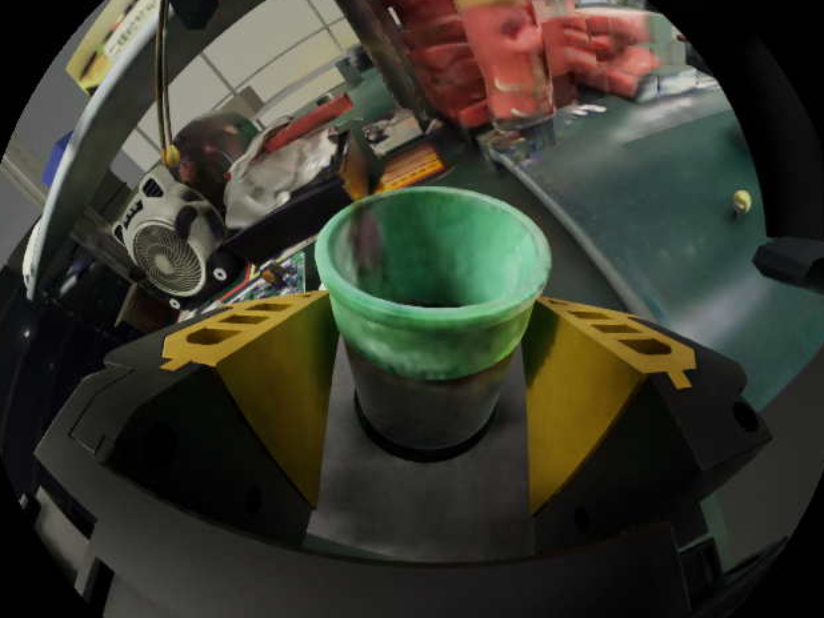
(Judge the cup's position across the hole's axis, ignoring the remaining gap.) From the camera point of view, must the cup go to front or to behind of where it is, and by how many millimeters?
To front, 4 mm
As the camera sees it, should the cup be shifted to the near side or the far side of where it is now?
the near side
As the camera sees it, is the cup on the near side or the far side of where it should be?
the far side
